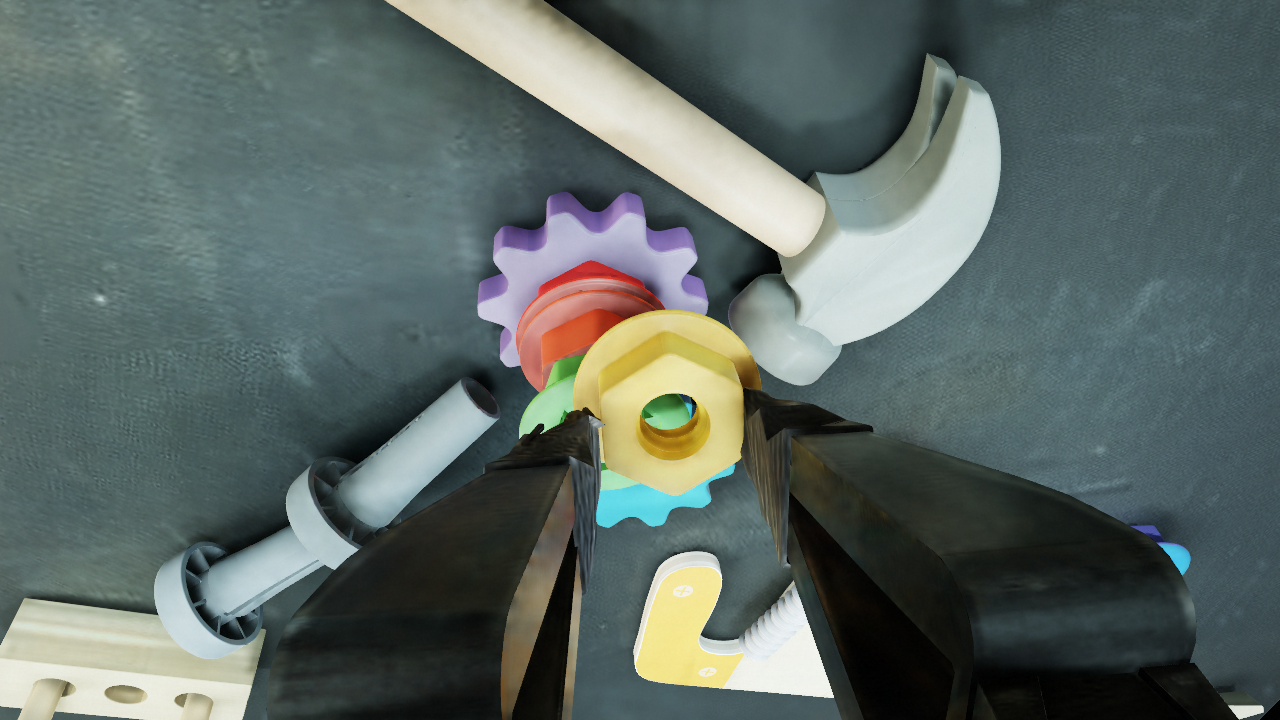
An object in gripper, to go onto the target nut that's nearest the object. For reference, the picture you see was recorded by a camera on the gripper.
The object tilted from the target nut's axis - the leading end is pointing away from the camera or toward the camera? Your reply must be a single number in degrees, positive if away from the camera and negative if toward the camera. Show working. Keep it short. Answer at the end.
Leading end at [667, 396]
10 mm back along its center line: [671, 421]
If it were straight, that would be at [674, 436]
The difference has a component of 13.1 px toward the camera
At about 3.96 px/mm, that's 13.1 / 3.96 = 3.3 mm
Its back end leans asin(3.3 / 10) = 19° that way, so its leading end points away from the camera
So: +19

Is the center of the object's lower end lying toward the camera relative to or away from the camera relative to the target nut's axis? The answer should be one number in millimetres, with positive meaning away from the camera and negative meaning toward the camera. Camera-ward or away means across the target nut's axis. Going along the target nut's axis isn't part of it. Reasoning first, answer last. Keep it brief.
Leading end at [667, 396], target nut at [606, 436]
Gap along the axis ≈ 6.6 mm
Pushed straight on, it lands at [663, 372]
Its miss has a component of 56.0 px toward the camera
Scale that way ≈ 3.63 px/mm
Offset = 56.0 / 3.63 = 15.4 mm
So: -15.4

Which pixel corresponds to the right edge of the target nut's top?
[692, 425]

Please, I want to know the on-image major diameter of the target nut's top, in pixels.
173 px

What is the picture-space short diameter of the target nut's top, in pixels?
119 px

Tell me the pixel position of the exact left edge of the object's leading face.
[573, 408]

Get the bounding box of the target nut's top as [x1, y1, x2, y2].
[519, 373, 691, 492]

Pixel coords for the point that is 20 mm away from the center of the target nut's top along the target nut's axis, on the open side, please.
[613, 516]

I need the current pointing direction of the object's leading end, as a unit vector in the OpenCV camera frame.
[-0.05, -0.38, 0.92]

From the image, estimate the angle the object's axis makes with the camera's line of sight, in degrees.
25 degrees

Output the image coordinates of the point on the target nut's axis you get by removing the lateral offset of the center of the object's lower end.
[608, 461]
